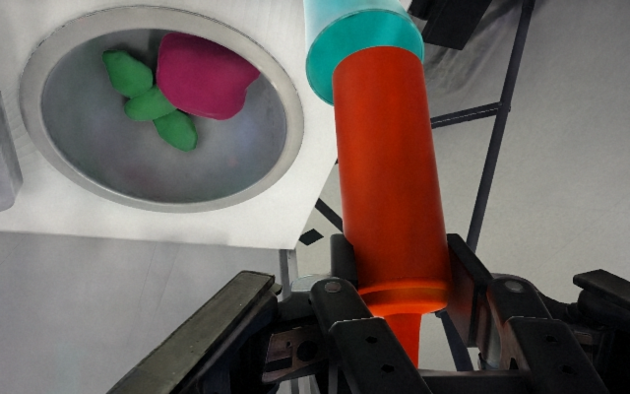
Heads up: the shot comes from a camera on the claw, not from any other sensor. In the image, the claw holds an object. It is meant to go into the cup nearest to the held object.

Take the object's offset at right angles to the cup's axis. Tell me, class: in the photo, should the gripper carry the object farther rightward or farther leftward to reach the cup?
It should carry it farther leftward.
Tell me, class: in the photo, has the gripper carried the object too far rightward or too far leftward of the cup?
It has carried it too far rightward.
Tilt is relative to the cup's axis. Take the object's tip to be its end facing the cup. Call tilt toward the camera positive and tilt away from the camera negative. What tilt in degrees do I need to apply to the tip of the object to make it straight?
-15°
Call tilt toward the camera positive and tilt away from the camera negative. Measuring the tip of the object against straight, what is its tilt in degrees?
+15°
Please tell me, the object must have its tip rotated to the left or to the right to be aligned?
To the left.
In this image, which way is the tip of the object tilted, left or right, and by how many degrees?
Right, 9 degrees
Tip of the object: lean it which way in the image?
Left
